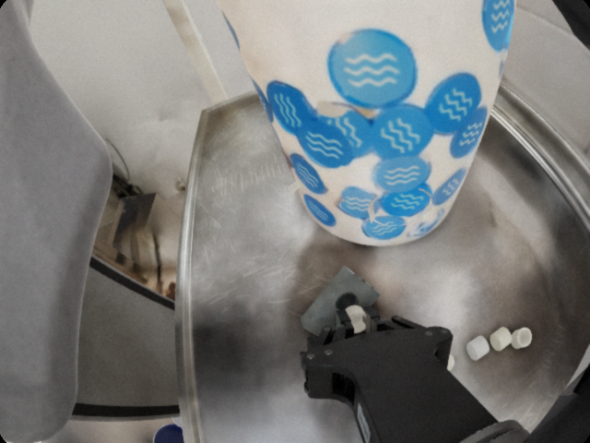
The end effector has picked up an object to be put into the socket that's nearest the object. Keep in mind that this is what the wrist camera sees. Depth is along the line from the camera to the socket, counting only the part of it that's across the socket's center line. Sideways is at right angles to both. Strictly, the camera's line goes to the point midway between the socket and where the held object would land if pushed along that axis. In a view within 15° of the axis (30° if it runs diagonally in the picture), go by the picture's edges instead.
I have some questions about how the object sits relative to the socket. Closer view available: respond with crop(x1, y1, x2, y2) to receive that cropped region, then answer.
crop(300, 250, 400, 350)
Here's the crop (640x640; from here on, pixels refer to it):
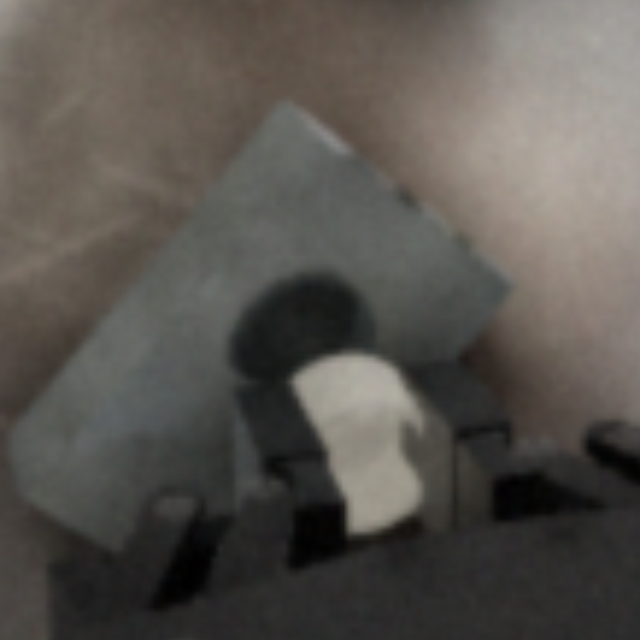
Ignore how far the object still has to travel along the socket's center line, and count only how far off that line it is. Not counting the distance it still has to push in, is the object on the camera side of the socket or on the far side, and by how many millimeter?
On the far side, 11.5 mm.
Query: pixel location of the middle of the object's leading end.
(338, 415)
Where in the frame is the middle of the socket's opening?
(303, 343)
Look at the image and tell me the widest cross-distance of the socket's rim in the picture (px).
154 px
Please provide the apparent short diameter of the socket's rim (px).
131 px
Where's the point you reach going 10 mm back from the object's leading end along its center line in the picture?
(358, 453)
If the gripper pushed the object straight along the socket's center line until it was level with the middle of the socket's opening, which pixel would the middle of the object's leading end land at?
(337, 413)
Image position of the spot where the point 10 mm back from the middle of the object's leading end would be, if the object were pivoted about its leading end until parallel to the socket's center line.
(361, 450)
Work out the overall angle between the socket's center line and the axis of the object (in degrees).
3°
